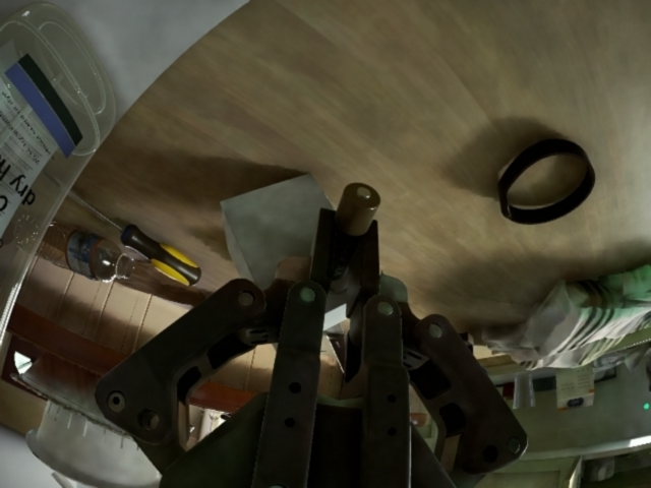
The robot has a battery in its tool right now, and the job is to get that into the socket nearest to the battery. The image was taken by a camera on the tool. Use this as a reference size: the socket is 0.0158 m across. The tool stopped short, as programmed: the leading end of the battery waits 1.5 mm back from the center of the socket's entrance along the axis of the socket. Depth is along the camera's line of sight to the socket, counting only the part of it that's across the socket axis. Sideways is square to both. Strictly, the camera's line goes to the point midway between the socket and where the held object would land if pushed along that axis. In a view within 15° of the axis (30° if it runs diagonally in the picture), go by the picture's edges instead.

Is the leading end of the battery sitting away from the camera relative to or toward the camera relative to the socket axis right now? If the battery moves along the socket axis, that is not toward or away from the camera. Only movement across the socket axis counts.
Away
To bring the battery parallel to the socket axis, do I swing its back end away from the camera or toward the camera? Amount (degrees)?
Toward, 9°
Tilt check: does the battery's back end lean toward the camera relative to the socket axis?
No
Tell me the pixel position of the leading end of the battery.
(331, 269)
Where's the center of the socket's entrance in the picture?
(334, 276)
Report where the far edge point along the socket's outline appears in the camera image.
(341, 263)
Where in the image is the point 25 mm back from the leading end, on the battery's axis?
(345, 236)
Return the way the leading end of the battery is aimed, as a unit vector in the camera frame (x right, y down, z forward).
[-0.22, 0.61, 0.76]
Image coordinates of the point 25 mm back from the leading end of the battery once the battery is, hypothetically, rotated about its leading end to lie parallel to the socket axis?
(344, 244)
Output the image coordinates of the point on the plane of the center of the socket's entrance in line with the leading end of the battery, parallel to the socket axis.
(330, 270)
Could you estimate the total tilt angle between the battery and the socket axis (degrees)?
9°
